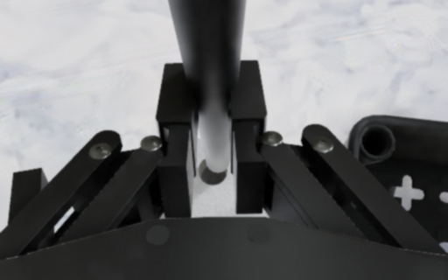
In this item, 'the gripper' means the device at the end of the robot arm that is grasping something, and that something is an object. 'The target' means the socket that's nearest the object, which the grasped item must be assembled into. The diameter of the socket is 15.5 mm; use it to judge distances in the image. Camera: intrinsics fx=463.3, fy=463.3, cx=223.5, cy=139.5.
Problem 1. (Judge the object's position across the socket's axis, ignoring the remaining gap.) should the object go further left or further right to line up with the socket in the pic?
further left
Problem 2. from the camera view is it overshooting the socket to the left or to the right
to the right
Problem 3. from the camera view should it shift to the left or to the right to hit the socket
to the left
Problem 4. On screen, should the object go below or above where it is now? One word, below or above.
below
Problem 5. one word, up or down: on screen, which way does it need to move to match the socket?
down
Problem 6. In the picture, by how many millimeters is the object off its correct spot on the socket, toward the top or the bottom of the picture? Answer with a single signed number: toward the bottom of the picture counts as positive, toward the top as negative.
-3 mm
